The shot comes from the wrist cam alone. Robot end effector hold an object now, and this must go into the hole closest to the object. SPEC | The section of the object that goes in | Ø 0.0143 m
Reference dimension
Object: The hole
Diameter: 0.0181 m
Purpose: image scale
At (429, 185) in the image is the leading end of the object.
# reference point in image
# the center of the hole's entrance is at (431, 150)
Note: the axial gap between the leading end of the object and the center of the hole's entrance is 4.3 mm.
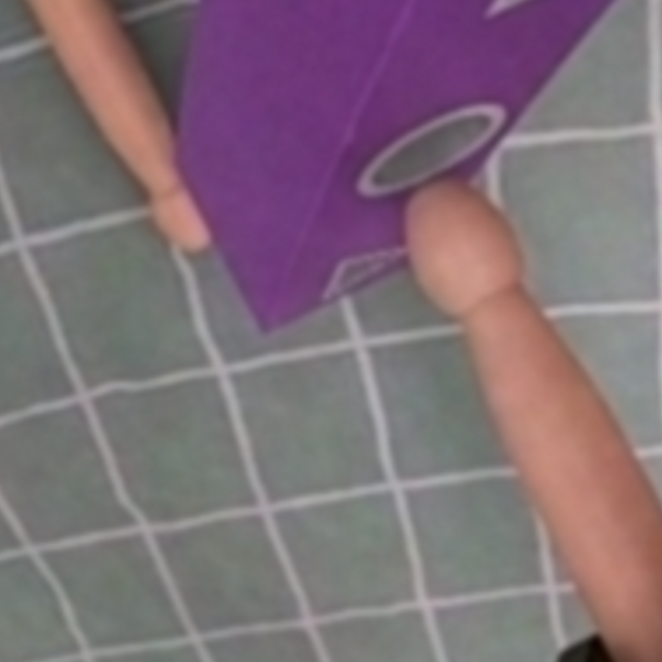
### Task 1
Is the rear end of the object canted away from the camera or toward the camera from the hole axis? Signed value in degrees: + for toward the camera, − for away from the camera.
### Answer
5
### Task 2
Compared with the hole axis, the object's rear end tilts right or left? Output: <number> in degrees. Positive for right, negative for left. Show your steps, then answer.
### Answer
Leading end at (429, 185)
50 mm back along its center line: (599, 509)
If it were straight, that would be at (605, 505)
The difference has a component of 6.9 px left
At about 7.6 px/mm, that's 6.9 / 7.6 = 0.9 mm
Its rear end leans asin(0.9 / 50) = 1° that way, so its leading end points right
Answer: -1
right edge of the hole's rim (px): (491, 119)
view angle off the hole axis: 73 degrees
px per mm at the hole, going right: 7.5
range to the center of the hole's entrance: 15.0 cm
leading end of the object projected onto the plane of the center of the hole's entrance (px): (414, 159)
